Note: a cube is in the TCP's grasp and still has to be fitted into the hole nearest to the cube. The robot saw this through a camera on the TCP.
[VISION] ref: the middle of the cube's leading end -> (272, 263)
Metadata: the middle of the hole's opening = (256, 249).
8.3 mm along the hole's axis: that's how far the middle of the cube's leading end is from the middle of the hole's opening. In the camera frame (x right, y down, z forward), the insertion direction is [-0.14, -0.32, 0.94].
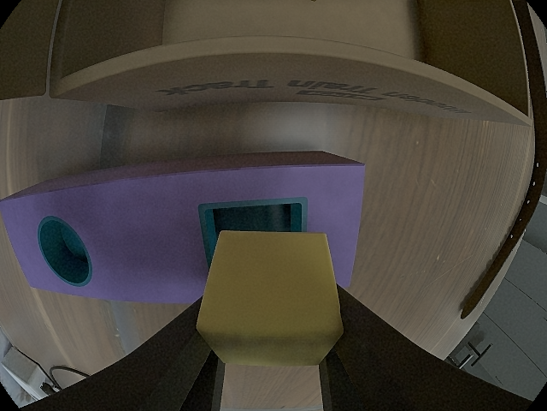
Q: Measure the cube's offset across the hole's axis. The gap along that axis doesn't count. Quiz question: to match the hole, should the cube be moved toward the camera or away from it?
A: Toward it
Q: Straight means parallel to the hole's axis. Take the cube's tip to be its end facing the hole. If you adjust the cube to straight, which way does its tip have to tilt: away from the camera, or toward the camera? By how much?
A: Away from the camera, 17 degrees
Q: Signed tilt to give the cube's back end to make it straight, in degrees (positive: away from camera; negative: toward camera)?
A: -17°
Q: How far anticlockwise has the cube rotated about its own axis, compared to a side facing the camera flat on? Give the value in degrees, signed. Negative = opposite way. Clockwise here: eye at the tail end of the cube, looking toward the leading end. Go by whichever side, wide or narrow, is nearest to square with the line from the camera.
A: +1
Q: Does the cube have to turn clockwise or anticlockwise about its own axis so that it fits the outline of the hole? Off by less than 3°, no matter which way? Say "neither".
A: neither
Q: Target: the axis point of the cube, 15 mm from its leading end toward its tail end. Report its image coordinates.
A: (271, 312)
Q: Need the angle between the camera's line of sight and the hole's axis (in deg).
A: 30
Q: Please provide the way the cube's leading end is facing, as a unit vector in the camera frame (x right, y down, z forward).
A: [0.02, -0.60, 0.80]
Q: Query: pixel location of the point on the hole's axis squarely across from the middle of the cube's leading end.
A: (258, 264)
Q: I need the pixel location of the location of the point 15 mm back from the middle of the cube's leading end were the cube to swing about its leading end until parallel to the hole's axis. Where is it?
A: (281, 300)
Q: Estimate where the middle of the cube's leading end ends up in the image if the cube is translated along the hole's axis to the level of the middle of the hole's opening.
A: (269, 249)
